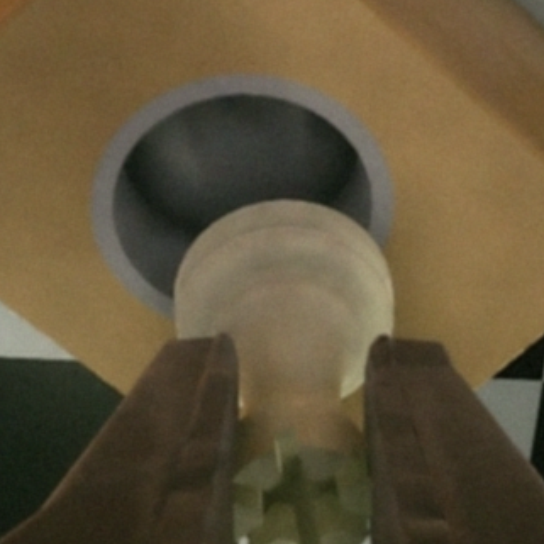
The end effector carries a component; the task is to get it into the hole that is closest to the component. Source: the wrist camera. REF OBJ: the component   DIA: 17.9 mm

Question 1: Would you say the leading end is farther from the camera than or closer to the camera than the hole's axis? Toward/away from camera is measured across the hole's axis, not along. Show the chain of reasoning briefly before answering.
Leading end at [282, 291], hole at [242, 208]
Gap along the axis ≈ 2.5 mm
Pushed straight in, it lands at [281, 274]
Its miss has a component of 68.0 px farther from the camera
Scale that way ≈ 10.2 px/mm
Offset = 68.0 / 10.2 = 6.7 mm
Answer: farther
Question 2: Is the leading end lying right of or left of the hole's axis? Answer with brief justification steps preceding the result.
Leading end at [282, 291], hole at [242, 208]
Gap along the axis ≈ 2.5 mm
Pushed straight in, it lands at [281, 274]
Its miss has a component of 35.7 px right
Scale that way ≈ 12.03 px/mm
Offset = 35.7 / 12.03 = 3.0 mm
Answer: right
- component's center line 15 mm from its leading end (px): [291, 402]
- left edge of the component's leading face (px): [174, 297]
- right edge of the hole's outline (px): [372, 201]
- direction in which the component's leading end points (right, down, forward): [-0.05, -0.43, 0.90]
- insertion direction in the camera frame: [-0.04, -0.43, 0.90]
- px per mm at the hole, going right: 12.1
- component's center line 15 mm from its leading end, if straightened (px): [290, 402]
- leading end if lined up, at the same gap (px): [243, 224]
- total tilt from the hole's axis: 0°
